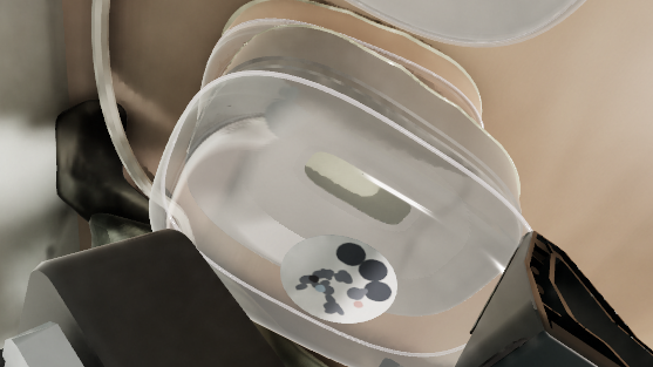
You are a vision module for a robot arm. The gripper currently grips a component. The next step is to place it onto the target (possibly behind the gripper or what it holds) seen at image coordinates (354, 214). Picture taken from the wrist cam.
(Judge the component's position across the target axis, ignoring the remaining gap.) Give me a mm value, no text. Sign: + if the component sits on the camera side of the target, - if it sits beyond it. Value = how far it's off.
1.8
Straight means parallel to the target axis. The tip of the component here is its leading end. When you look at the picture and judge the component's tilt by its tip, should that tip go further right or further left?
The tip should go further left.
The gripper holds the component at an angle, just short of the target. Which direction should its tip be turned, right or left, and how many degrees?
Left, 3 degrees
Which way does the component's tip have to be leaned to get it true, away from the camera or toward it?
Toward
